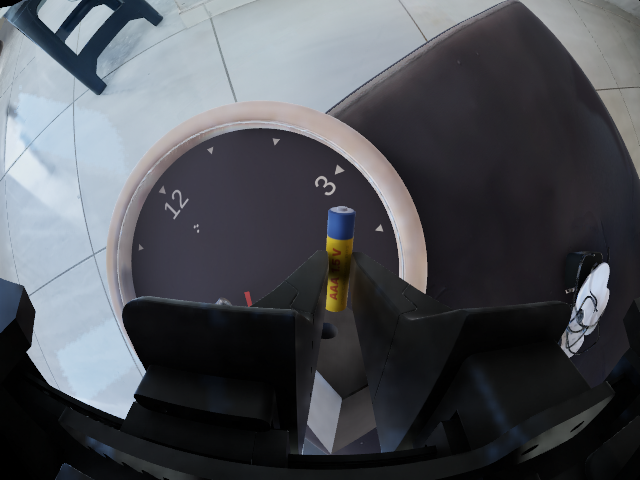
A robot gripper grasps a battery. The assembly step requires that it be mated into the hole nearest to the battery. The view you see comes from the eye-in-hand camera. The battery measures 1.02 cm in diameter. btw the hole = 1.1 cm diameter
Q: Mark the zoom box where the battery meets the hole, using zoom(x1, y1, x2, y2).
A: zoom(270, 180, 440, 350)
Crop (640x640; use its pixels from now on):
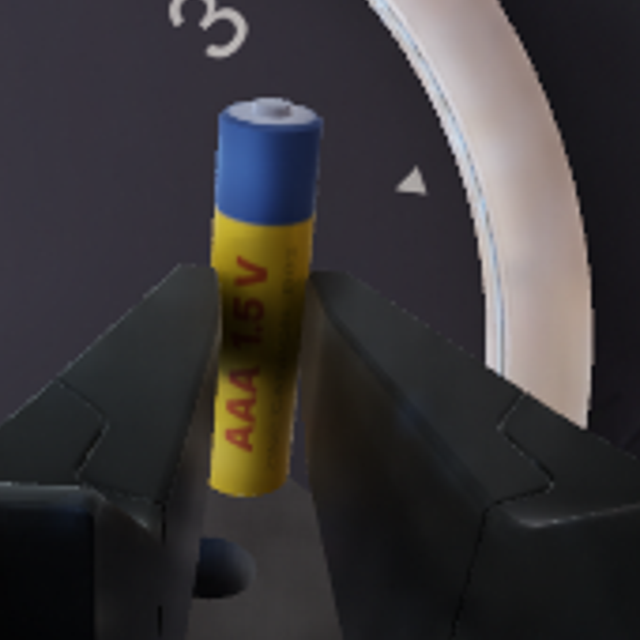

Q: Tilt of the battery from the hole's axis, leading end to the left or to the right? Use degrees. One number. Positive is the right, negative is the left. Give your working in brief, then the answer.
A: Leading end at (243, 474)
30 mm back along its center line: (262, 236)
If it were straight, that would be at (265, 235)
The difference has a component of 2.2 px to the left
At about 9.64 px/mm, that's 2.2 / 9.64 = 0.2 mm
Its tail end leans asin(0.2 / 30) = 0° that way
Final answer: 0

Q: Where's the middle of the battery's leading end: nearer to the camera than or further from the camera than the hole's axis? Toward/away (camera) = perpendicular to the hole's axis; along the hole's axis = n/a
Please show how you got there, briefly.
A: Leading end at (243, 474), hole at (207, 566)
Gap along the axis ≈ 6.7 mm
Pushed straight in, it lands at (239, 519)
Its miss has a component of 49.4 px further from the camera
Scale that way ≈ 5.29 px/mm
Offset = 49.4 / 5.29 = 9.3 mm
Final answer: Further

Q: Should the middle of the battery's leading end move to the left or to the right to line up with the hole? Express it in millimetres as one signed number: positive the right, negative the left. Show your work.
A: Leading end at (243, 474), hole at (207, 566)
Gap along the axis ≈ 6.7 mm
Pushed straight in, it lands at (239, 519)
Its miss has a component of 27.4 px to the right
Scale that way ≈ 8.63 px/mm
Offset = 27.4 / 8.63 = 3.2 mm
Final answer: -3.2

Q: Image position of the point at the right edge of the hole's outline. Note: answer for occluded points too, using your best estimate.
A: (256, 570)

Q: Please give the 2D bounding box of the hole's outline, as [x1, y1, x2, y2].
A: [158, 536, 256, 598]

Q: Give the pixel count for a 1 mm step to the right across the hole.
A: 8.9

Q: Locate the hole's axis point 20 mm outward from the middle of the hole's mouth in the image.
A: (219, 417)

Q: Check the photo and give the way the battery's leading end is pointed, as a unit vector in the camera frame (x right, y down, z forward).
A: [-0.04, 0.93, 0.37]
